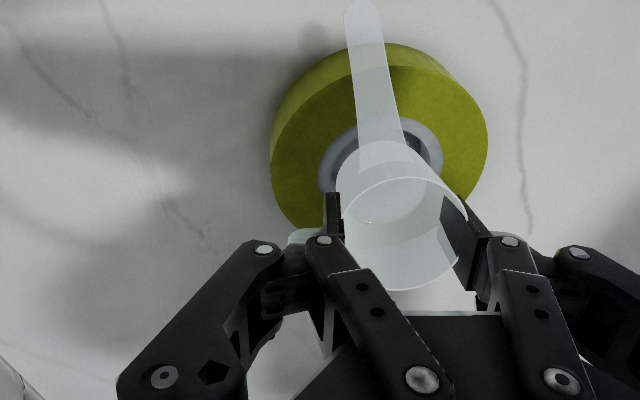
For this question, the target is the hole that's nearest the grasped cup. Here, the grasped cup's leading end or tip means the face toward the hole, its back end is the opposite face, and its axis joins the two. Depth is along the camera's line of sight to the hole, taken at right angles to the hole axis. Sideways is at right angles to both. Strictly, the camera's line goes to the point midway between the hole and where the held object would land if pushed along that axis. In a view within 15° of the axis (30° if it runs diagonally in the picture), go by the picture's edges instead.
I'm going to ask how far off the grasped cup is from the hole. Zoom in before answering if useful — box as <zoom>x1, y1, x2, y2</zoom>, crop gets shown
<zoom>240, 80, 460, 300</zoom>
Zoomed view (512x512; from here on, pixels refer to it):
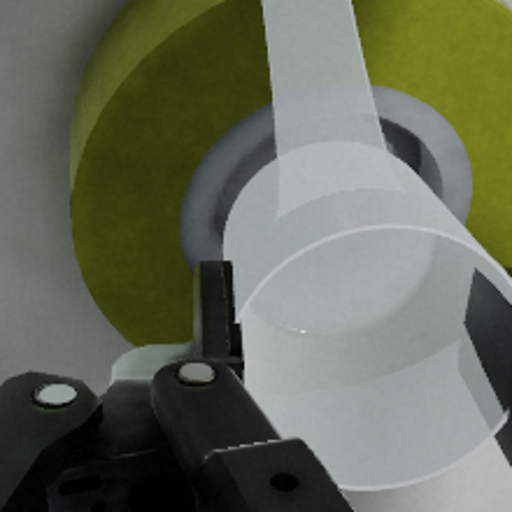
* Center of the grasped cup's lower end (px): [330, 243]
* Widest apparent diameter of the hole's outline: 240 px
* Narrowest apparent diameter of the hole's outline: 186 px
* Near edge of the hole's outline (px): [290, 123]
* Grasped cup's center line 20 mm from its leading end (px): [346, 286]
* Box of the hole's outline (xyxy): [209, 113, 442, 307]
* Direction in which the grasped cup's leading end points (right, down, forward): [-0.01, -0.43, 0.90]
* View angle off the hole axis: 38°
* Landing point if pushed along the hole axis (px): [321, 220]

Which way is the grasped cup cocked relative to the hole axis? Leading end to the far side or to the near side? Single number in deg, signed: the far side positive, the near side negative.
+15

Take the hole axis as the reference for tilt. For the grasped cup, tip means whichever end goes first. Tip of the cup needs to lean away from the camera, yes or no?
No
